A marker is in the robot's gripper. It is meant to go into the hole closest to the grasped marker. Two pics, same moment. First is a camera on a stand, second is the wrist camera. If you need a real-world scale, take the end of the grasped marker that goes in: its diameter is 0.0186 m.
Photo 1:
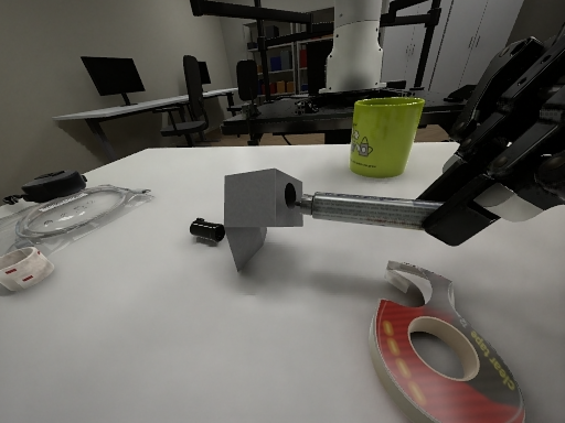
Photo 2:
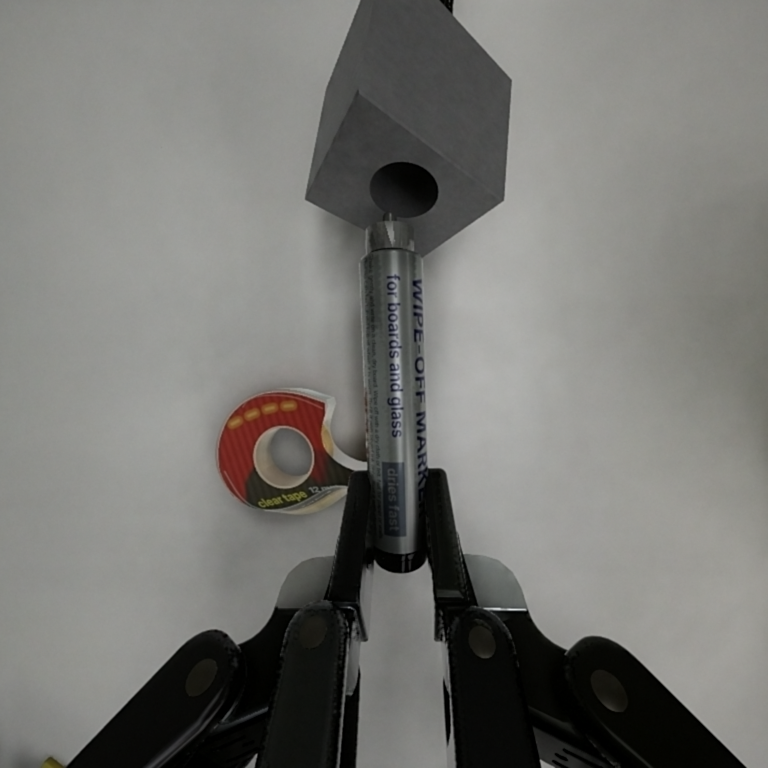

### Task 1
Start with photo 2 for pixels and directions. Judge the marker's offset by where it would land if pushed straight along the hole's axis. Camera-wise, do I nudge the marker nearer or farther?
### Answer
nearer
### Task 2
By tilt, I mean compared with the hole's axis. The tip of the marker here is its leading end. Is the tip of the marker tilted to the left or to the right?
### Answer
The tip is tilted to the left.
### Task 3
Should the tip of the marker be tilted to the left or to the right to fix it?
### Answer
The tip should be tilted to the right.
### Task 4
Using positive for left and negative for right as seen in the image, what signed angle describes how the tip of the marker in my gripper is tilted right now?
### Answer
10°
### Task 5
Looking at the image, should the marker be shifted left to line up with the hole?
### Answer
No
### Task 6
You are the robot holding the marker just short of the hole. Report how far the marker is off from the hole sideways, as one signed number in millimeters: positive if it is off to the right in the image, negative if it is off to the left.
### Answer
-3.3 mm
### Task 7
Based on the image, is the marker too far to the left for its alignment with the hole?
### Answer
Yes
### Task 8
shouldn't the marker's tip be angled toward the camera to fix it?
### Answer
no
